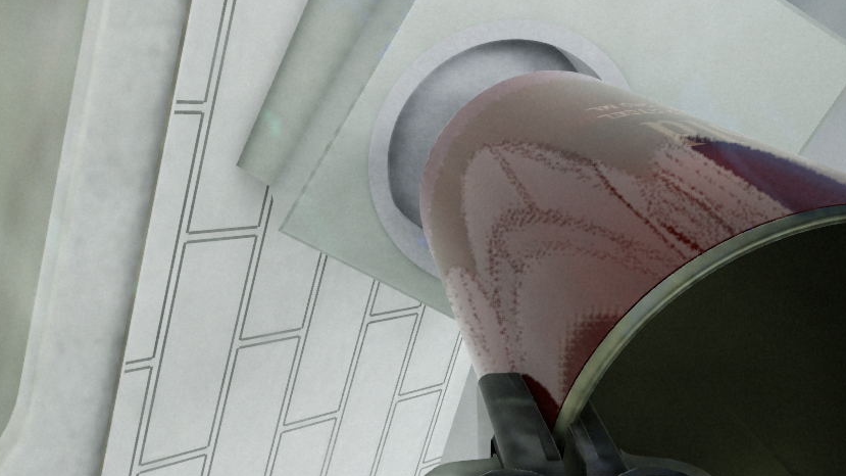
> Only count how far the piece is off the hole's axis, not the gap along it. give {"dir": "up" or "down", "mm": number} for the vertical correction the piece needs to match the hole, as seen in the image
{"dir": "up", "mm": 2}
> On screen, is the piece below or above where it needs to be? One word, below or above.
below
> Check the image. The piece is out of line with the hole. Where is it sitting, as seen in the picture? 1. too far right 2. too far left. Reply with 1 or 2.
1
